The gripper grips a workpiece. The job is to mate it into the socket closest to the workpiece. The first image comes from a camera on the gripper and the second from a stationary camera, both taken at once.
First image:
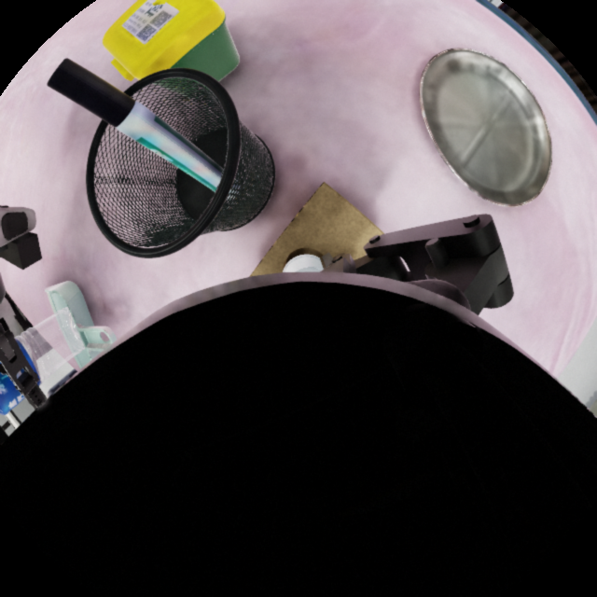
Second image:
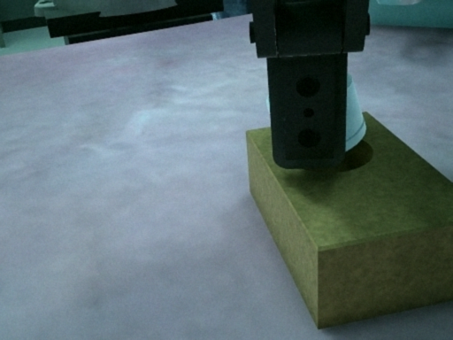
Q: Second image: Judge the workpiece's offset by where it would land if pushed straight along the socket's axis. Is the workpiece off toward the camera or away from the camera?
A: away from the camera

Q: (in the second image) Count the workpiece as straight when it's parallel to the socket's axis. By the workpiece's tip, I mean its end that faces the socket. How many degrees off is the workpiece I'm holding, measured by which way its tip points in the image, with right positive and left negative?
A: 14°

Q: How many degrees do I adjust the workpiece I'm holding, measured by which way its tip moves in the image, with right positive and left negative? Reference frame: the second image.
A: -14°

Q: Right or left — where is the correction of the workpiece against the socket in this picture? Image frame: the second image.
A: Right

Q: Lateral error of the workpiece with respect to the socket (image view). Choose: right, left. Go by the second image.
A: Left

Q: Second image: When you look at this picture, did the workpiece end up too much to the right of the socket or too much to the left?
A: left

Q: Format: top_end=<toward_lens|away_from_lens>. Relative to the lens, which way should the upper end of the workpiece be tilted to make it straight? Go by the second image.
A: top_end=away_from_lens

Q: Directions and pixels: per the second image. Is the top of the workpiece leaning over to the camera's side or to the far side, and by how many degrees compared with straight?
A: To the camera's side, 5 degrees.

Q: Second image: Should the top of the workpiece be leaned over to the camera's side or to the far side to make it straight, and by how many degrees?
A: To the far side, 5 degrees.
